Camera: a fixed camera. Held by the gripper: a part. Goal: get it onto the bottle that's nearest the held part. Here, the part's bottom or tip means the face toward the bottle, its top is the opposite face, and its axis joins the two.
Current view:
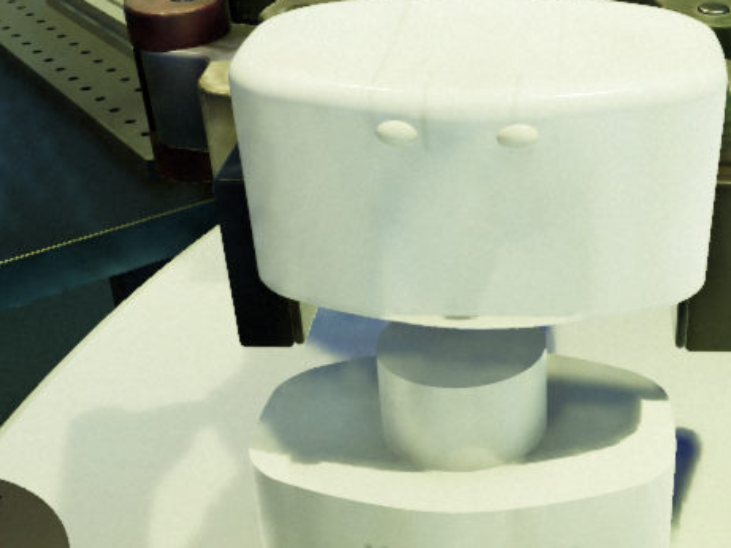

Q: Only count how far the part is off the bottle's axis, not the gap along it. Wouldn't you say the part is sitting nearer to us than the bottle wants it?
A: No
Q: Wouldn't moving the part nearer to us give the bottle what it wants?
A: Yes
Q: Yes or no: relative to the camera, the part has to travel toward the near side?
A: Yes
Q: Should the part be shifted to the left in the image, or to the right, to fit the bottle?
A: It should be shifted to the left.
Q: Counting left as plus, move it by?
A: 3 mm
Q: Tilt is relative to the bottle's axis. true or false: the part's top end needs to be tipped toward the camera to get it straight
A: false
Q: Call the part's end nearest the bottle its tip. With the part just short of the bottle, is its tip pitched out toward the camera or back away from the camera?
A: Back away from the camera
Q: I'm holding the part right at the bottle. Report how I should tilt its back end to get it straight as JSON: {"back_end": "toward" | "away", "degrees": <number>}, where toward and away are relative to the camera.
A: {"back_end": "away", "degrees": 3}
